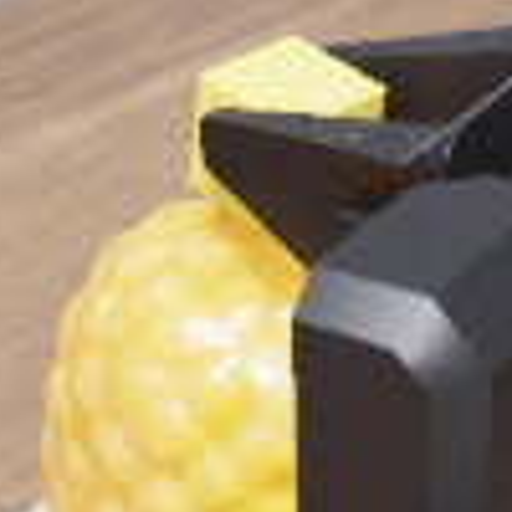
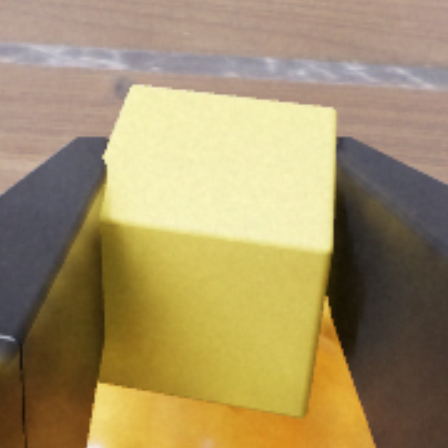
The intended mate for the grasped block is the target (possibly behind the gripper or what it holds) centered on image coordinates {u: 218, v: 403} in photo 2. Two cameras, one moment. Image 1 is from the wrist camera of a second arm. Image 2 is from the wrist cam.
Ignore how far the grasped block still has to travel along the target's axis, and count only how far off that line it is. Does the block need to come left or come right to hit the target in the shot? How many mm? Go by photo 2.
Right, 2 mm
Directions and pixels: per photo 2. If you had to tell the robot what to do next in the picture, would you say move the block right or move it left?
I'd say move it right.
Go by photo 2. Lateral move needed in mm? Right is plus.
2 mm
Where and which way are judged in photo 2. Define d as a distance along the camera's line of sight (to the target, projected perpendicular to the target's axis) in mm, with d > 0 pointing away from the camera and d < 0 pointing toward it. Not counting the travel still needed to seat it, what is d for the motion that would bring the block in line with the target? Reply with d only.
-3
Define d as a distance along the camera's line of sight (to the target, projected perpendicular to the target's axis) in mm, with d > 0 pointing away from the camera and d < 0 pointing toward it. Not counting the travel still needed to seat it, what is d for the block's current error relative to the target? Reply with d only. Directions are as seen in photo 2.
3
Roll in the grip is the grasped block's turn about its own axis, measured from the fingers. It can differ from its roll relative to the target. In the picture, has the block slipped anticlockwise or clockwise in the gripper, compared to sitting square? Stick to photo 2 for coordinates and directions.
clockwise
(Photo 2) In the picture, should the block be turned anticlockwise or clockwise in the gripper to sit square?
anticlockwise
